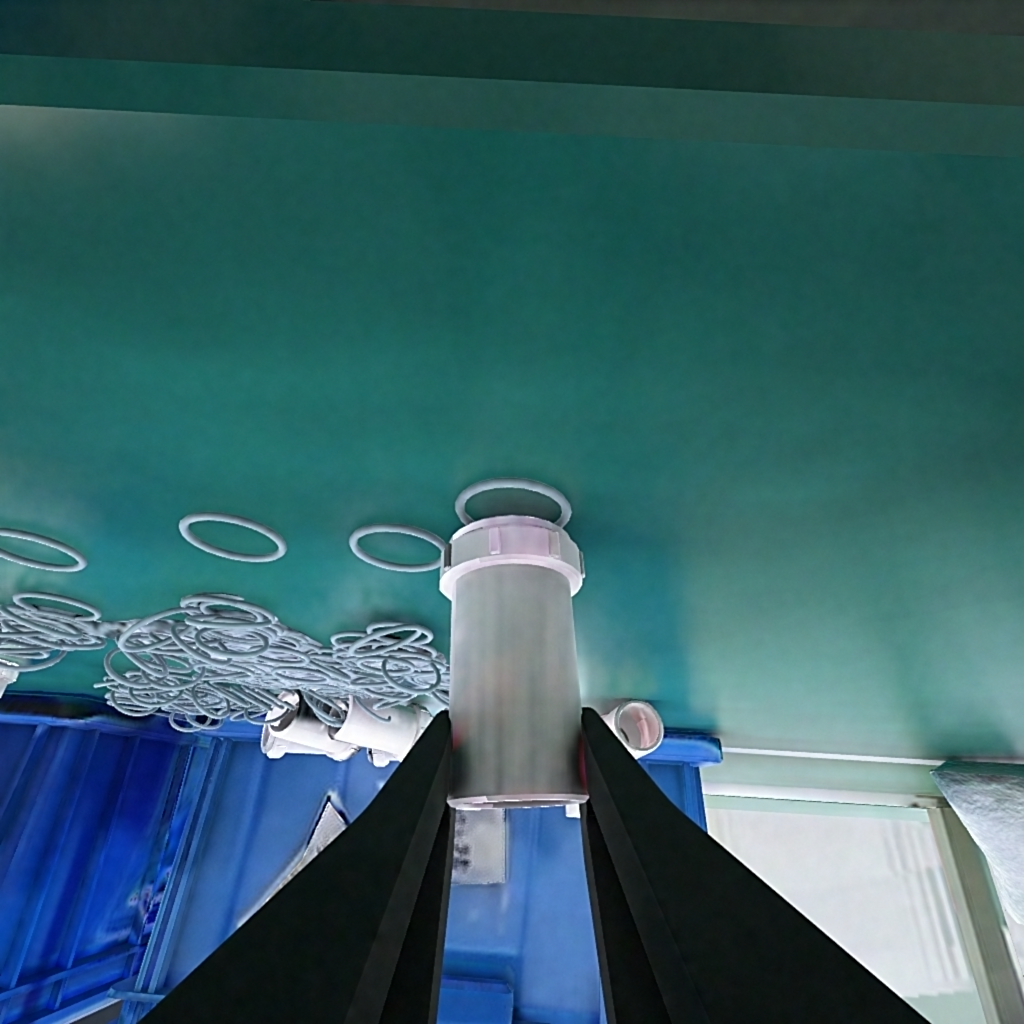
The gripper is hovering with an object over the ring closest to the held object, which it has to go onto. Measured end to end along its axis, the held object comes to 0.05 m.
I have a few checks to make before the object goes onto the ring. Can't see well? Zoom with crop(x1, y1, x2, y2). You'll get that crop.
crop(290, 350, 730, 790)
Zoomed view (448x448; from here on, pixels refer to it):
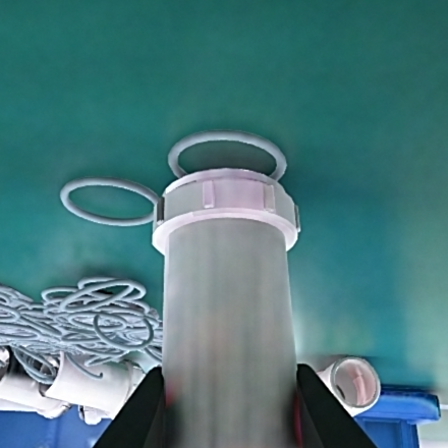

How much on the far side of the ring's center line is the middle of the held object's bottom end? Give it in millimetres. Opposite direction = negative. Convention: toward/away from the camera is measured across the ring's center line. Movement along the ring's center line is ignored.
8.3

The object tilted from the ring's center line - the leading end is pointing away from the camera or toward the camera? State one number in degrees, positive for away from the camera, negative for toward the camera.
1

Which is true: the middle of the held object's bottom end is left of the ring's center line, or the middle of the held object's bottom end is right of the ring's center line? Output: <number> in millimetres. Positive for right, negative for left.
-0.2

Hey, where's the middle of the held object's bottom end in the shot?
(223, 197)

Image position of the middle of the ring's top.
(226, 167)

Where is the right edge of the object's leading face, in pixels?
(285, 197)

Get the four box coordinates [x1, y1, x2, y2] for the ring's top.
[167, 135, 286, 194]

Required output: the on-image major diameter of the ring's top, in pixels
119 px

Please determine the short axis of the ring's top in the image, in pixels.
59 px

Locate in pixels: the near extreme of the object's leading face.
(225, 166)

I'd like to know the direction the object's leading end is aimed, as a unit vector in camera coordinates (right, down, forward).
[-0.03, -0.86, 0.51]

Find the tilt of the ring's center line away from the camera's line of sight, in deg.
60 deg

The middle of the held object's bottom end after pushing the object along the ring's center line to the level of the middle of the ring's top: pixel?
(224, 186)
